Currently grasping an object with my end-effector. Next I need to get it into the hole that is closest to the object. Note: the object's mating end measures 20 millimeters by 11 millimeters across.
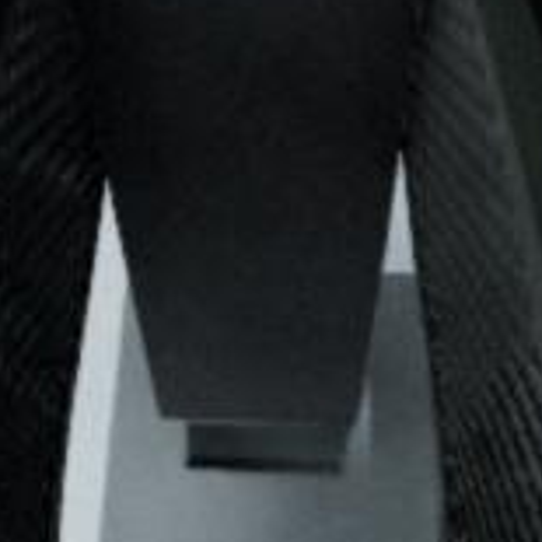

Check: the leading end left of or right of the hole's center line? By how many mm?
Left, 2.2 mm
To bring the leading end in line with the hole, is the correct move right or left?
Right
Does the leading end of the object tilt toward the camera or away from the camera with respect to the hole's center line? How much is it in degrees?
Away, 1°
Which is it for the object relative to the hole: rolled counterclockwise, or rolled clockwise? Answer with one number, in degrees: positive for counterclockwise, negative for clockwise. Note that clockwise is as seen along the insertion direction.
0
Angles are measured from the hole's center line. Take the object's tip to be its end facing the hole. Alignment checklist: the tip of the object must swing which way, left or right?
left
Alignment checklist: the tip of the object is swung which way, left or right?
right
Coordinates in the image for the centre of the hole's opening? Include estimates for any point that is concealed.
(278, 423)
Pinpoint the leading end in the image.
(261, 404)
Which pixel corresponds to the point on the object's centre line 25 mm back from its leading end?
(257, 286)
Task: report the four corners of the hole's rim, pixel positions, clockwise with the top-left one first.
(188, 372), (369, 379), (372, 474), (181, 468)
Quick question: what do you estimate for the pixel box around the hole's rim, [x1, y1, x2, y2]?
[181, 372, 372, 474]
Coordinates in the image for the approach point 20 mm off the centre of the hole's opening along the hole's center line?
(294, 339)
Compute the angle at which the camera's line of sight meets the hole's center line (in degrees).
25°
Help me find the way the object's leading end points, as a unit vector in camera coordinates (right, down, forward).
[0.06, 0.68, 0.73]
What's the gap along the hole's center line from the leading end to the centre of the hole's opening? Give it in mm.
6.0 mm
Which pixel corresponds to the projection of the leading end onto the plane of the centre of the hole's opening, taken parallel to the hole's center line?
(258, 426)
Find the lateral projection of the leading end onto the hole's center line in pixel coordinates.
(282, 401)
